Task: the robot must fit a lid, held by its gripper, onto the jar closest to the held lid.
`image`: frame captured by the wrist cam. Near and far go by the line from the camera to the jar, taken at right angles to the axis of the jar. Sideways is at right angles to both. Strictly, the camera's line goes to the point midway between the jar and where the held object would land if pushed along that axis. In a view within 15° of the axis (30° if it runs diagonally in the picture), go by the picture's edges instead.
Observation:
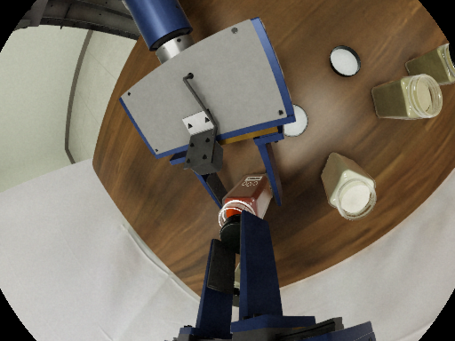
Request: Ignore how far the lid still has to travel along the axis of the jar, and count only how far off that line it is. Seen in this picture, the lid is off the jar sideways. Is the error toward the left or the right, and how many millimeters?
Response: Toward the right, 13 mm
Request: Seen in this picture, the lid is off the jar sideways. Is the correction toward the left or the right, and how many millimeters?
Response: Toward the left, 13 mm
